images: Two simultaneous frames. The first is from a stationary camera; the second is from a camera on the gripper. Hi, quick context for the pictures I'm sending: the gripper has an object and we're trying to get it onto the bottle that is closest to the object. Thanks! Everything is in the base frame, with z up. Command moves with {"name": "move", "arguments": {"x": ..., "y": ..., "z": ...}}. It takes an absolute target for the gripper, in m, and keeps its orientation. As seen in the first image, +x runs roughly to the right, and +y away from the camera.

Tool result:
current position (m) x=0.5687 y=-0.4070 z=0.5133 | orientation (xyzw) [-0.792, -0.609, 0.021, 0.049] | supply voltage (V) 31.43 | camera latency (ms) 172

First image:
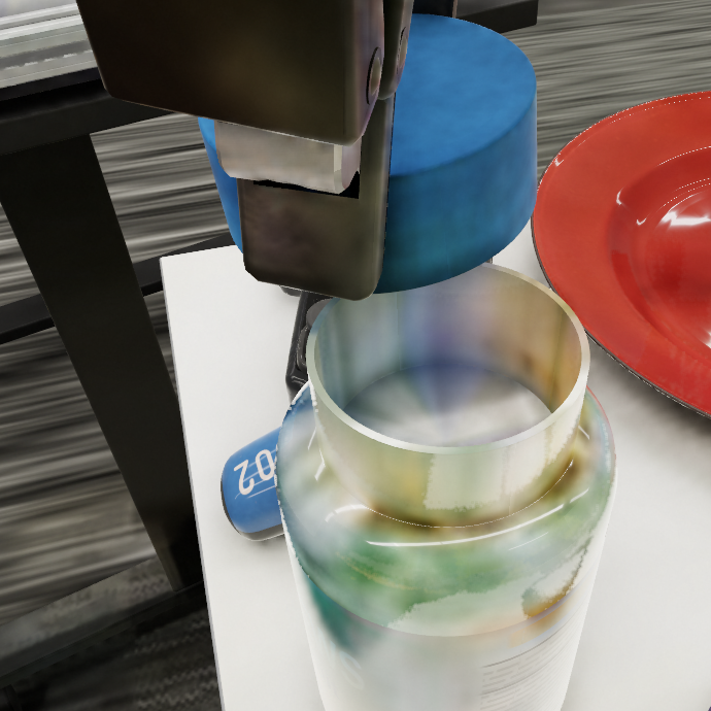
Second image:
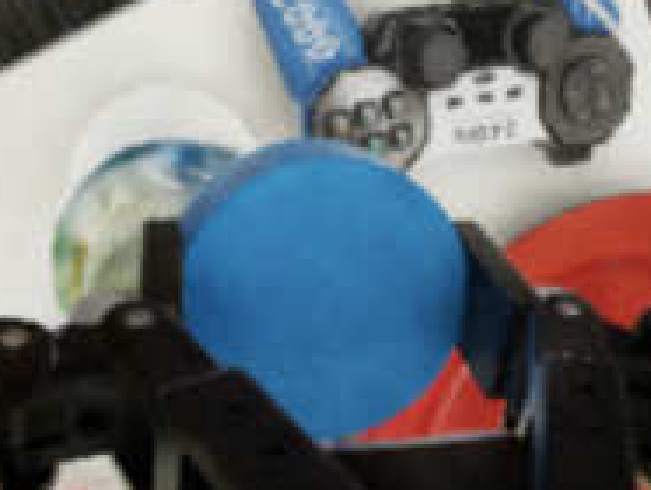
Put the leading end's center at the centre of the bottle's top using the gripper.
{"name": "move", "arguments": {"x": 0.5791, "y": -0.4349, "z": 0.4987}}
